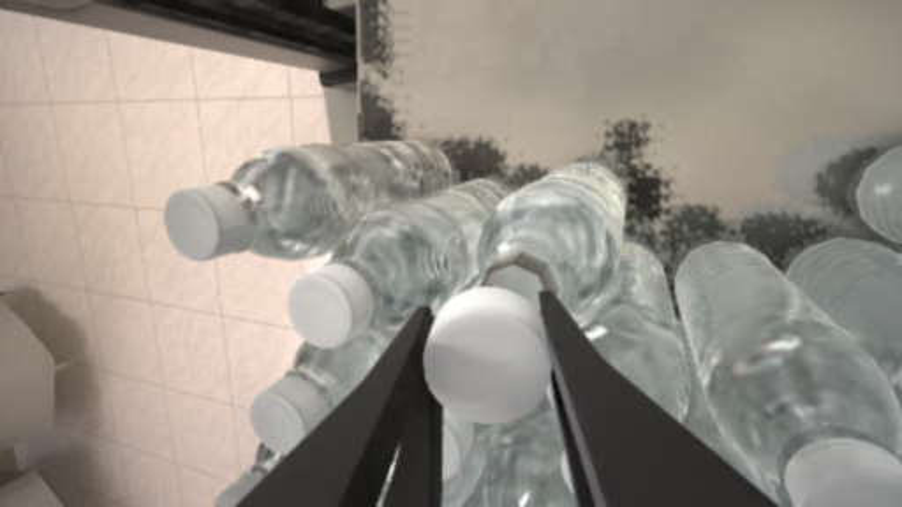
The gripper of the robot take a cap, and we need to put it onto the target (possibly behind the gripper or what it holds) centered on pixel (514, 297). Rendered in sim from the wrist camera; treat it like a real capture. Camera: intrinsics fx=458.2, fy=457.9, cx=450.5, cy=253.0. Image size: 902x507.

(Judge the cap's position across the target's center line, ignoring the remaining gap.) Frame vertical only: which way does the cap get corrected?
Toward the top

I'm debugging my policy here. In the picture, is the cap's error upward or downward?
Downward

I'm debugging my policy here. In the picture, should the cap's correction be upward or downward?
Upward

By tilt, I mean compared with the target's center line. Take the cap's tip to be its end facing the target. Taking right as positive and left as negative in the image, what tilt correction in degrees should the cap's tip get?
13°

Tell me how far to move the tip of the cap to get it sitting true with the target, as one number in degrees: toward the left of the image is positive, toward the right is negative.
-13°

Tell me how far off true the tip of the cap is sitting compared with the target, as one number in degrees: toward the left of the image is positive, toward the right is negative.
13°
